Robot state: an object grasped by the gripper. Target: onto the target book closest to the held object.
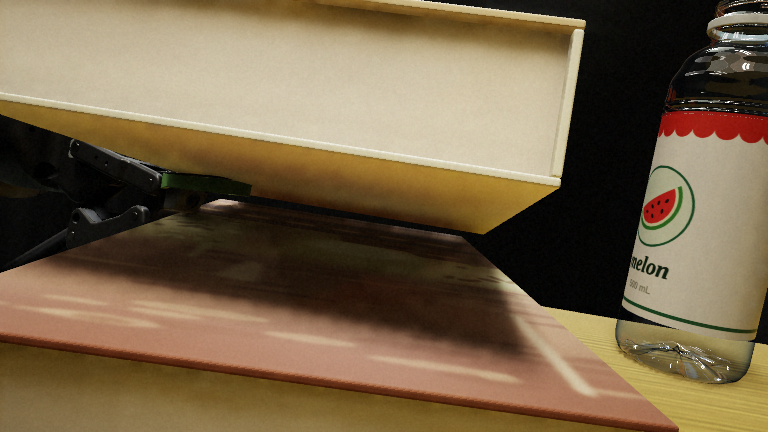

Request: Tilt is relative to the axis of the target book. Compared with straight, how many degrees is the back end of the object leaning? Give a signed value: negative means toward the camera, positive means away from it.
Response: +10°
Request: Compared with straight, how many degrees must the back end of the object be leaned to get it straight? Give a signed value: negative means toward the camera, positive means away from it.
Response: -10°
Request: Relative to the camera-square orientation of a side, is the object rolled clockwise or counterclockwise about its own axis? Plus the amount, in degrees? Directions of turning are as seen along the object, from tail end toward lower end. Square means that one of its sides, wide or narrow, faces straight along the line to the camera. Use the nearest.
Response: 13 degrees clockwise
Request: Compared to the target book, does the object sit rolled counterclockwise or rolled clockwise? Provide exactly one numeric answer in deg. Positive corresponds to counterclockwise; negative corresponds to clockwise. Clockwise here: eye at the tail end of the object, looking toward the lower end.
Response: -10
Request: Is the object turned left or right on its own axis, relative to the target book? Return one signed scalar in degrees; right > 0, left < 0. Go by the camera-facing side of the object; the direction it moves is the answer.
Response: -10
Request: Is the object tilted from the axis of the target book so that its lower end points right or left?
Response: Left
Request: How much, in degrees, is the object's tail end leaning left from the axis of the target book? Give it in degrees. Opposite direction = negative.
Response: -2
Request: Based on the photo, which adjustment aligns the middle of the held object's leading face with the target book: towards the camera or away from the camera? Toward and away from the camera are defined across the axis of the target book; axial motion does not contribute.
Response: Towards
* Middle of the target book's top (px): (331, 253)
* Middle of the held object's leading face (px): (322, 192)
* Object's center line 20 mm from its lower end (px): (330, 150)
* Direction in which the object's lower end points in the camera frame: [-0.17, 0.98, -0.06]
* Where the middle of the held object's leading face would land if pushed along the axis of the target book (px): (314, 247)
